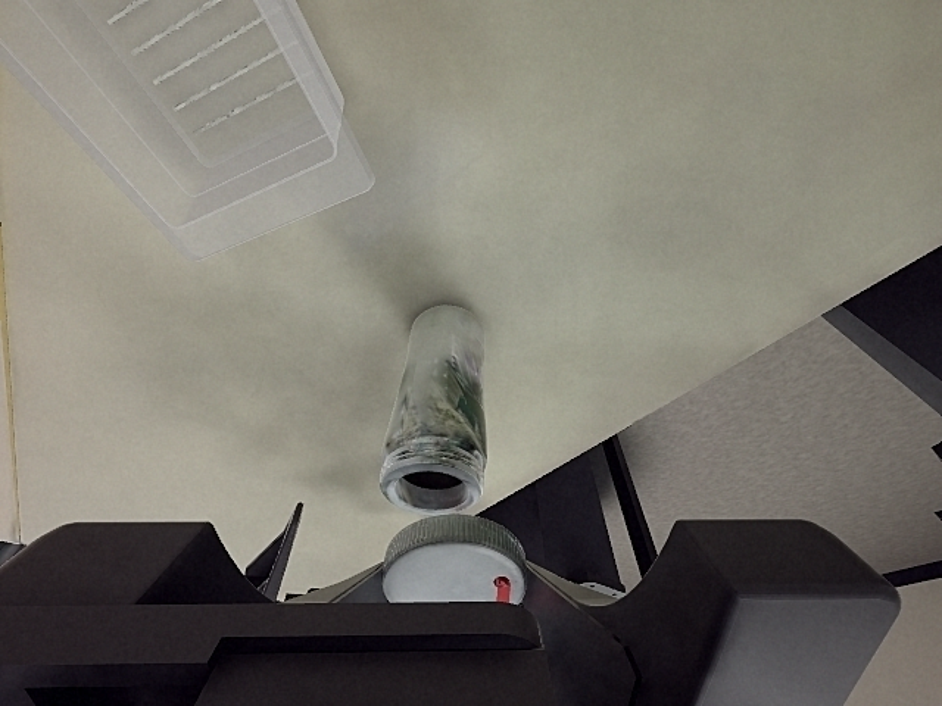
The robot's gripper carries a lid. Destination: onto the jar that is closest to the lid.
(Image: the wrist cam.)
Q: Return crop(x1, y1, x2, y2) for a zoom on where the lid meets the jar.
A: crop(330, 416, 620, 706)
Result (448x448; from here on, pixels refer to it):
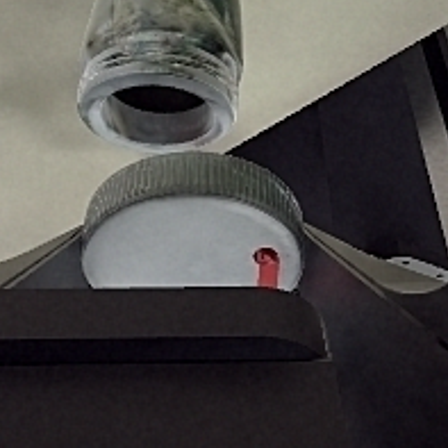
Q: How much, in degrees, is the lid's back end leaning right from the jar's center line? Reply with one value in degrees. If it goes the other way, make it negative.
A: 0
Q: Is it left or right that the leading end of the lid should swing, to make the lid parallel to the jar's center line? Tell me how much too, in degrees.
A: 0 degrees
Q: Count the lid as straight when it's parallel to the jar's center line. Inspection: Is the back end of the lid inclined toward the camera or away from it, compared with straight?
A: The back end is inclined 13° toward the camera.
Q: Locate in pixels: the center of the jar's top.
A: [157, 117]
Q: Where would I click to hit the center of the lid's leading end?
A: [194, 222]
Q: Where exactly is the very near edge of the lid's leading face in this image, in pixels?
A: [202, 148]
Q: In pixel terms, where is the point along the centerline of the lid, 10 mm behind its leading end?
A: [192, 264]
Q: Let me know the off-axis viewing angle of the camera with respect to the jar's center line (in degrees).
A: 61 degrees
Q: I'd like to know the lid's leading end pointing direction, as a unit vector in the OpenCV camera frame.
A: [0.00, -0.46, 0.89]
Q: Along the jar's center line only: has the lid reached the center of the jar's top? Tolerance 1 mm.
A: No
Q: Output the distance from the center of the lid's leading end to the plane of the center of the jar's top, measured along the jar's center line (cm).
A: 2.81 cm
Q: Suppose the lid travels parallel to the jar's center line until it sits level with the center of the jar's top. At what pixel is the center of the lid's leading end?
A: [199, 115]
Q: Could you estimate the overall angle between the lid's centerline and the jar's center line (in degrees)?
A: 13 degrees
